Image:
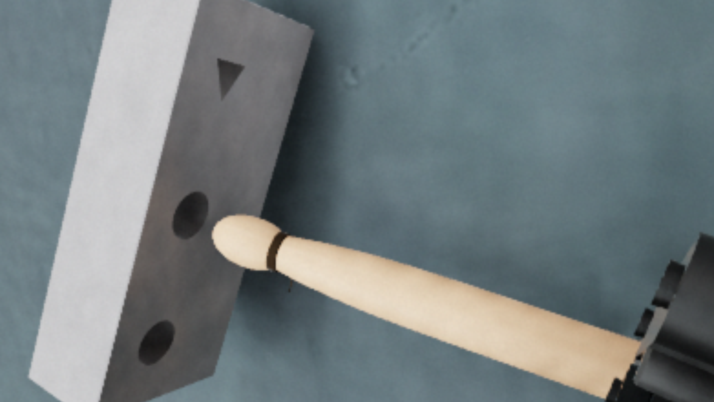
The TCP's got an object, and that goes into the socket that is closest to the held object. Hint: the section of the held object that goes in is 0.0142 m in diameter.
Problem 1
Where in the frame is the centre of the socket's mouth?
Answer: (190, 215)
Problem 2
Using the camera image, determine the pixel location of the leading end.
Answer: (215, 229)
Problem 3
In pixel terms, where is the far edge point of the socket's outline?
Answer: (204, 222)
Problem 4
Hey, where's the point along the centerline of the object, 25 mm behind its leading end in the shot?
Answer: (293, 256)
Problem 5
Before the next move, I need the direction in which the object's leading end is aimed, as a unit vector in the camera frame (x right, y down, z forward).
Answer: [-0.91, -0.30, 0.28]
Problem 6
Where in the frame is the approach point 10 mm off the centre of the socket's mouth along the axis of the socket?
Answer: (216, 227)
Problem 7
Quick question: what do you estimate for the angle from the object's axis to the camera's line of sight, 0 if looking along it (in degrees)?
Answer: 65
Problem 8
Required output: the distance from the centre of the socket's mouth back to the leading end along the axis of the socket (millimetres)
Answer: 11.7
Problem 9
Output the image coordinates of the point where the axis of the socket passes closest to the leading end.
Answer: (220, 229)
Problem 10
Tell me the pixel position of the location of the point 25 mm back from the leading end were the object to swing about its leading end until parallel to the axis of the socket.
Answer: (285, 263)
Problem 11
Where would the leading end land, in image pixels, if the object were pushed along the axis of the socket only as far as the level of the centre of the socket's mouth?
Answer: (184, 215)
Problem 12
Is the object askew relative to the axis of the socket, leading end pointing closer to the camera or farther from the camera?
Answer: closer
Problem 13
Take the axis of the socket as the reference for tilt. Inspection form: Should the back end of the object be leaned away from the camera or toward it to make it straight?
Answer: The back end should be leaned 9° toward the camera.
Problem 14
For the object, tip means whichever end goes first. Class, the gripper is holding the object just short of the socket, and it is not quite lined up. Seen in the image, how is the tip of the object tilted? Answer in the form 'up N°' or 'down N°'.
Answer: down 6°
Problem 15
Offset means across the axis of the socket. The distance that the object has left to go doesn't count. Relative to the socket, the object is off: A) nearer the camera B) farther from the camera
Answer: A
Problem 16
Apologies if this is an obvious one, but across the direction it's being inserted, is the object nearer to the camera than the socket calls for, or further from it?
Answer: nearer
